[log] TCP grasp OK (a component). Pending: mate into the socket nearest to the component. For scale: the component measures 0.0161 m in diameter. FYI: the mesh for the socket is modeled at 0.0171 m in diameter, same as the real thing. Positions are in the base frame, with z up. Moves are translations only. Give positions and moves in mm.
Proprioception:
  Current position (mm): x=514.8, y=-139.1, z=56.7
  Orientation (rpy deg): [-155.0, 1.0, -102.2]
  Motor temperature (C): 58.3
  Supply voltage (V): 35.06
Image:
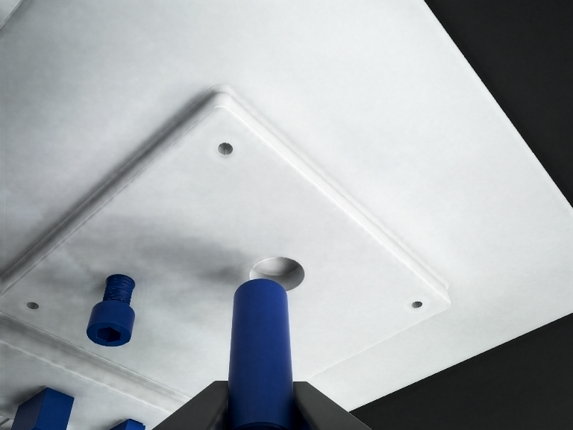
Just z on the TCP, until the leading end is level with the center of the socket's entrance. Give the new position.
x=514.8, y=-139.1, z=45.5
